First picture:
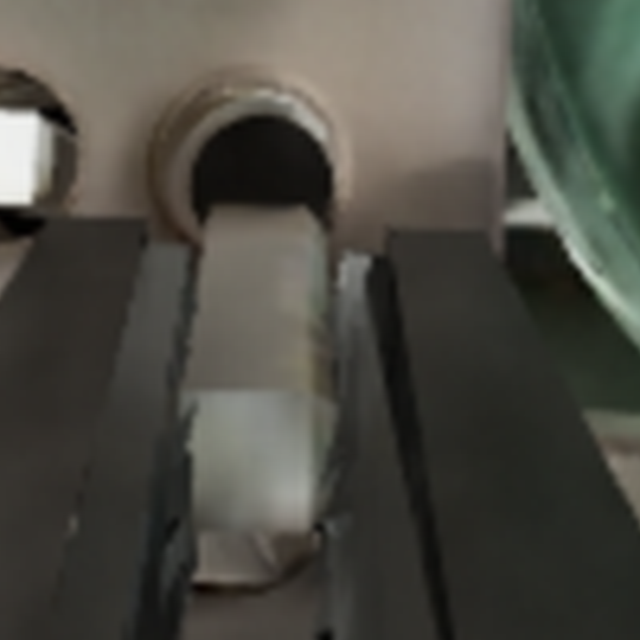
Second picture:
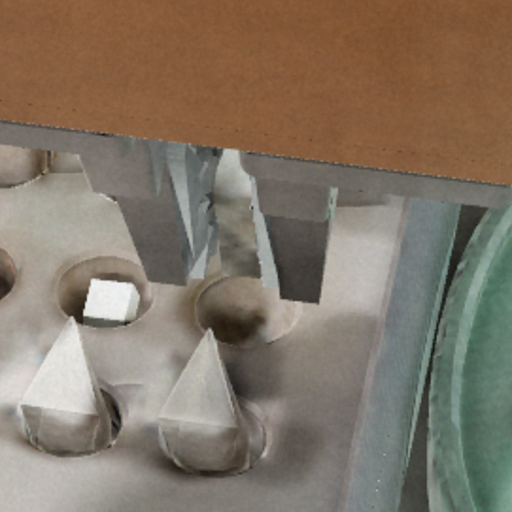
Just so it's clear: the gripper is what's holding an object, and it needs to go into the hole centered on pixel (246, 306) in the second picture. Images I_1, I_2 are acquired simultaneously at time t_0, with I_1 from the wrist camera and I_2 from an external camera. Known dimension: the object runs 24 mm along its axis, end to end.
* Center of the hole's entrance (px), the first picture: (250, 166)
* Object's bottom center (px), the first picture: (266, 257)
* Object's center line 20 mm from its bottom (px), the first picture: (259, 422)
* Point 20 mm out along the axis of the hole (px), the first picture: (238, 141)
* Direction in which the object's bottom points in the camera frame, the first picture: [0.02, -0.26, 0.97]
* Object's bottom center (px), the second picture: (251, 253)
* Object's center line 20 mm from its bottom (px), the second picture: (244, 184)
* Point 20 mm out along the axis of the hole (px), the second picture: (245, 191)
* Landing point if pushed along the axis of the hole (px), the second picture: (251, 343)
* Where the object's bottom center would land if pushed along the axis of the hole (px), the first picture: (271, 258)

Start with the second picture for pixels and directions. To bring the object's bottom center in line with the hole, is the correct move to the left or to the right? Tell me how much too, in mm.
Left, 1 mm

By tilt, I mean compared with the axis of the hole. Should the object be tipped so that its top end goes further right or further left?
right

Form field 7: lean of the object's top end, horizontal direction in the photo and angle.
Left, 2°

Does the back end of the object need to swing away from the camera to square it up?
Yes

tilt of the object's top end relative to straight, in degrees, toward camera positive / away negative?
+20°

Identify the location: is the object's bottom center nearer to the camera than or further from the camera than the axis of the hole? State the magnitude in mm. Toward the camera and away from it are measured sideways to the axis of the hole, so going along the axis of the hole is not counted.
Nearer, 6 mm

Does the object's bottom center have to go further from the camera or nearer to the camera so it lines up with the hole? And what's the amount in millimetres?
Further, 6 mm
